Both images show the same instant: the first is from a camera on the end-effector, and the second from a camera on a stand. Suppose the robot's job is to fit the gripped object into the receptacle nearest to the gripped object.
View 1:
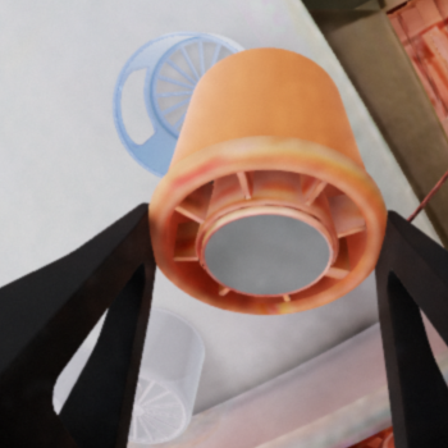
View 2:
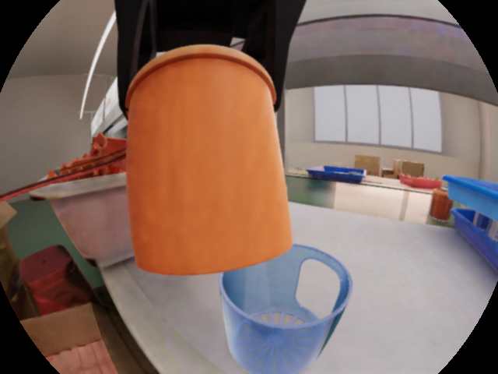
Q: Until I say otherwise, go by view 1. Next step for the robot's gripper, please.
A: Swing the gripped object's back end 23 deg up in the image, pivoting on its leading end. Shift the gripped object 28.8 mm left. Then slide it straight in.
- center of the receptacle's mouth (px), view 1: (186, 109)
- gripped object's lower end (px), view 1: (266, 116)
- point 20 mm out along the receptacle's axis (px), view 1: (176, 119)
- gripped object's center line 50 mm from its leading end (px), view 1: (267, 230)
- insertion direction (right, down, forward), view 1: [0.01, -0.15, 0.99]
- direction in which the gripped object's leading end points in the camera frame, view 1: [0.00, -0.53, 0.85]
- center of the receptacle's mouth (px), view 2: (286, 274)
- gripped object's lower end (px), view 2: (214, 254)
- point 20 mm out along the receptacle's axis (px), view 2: (291, 231)
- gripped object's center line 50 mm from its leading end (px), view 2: (200, 114)
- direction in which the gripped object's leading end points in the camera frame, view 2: [0.14, 0.97, -0.18]
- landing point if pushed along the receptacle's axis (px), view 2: (218, 292)
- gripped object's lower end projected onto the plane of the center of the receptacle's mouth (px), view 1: (266, 108)
